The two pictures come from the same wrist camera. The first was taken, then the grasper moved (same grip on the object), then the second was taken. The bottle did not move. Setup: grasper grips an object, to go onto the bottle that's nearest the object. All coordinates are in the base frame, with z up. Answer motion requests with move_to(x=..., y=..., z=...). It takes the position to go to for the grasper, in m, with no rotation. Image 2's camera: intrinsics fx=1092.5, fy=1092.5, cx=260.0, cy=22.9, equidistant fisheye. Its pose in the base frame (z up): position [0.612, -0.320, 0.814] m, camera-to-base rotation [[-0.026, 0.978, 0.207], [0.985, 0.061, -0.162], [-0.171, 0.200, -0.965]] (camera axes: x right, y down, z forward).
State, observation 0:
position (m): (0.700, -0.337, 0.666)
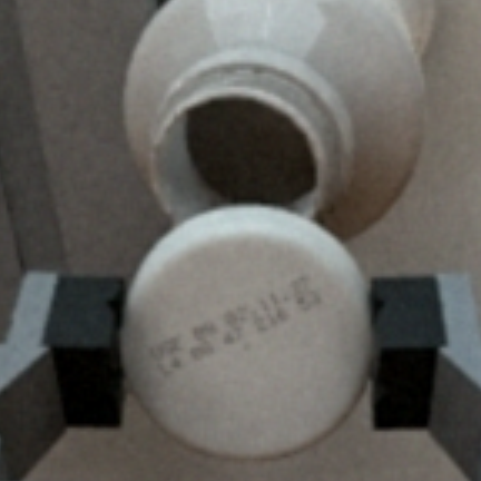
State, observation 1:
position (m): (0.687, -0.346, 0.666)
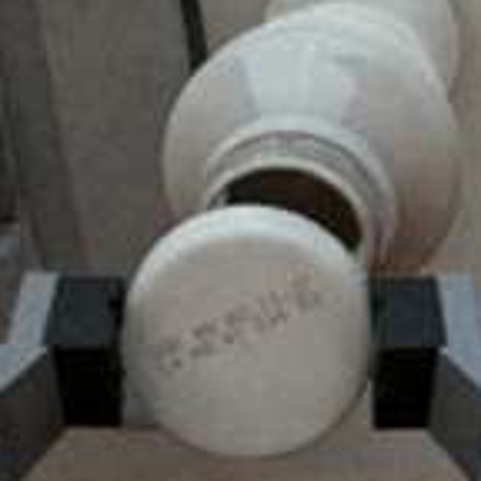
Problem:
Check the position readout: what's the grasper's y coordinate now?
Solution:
-0.346 m
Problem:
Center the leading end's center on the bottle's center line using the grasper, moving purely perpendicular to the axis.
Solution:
move_to(x=0.687, y=-0.346, z=0.666)
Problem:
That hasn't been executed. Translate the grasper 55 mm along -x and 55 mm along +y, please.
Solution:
move_to(x=0.632, y=-0.291, z=0.666)
